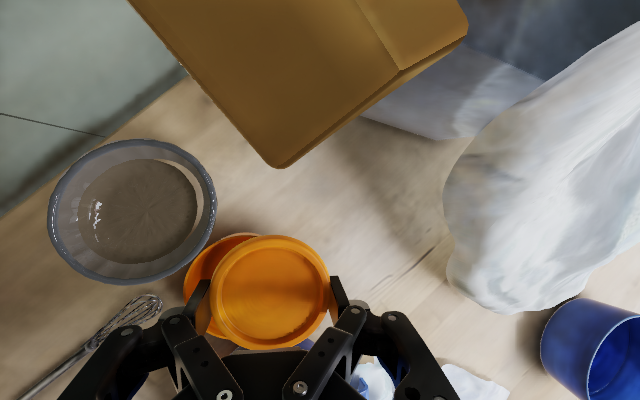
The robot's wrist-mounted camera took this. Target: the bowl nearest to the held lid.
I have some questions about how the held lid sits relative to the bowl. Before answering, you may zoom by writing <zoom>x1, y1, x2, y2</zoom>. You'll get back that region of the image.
<zoom>90, 120, 370, 400</zoom>
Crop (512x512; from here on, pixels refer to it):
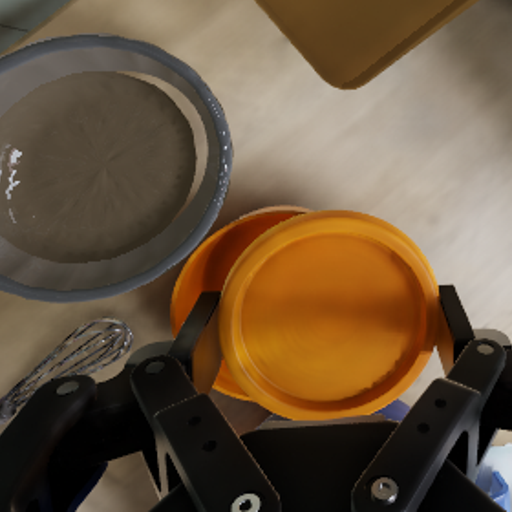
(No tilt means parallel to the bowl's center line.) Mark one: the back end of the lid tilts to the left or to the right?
left
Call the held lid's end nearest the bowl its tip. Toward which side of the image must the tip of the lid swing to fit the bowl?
Left
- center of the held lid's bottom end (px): [332, 314]
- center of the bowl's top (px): [280, 308]
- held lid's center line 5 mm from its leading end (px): [332, 320]
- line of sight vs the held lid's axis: 24 degrees
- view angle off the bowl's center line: 24 degrees
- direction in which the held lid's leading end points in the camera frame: [-0.14, -0.11, 0.98]
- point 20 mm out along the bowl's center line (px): [279, 333]
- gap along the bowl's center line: 9.9 mm
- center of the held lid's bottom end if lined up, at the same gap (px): [280, 320]
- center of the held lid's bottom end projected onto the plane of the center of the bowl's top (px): [330, 303]
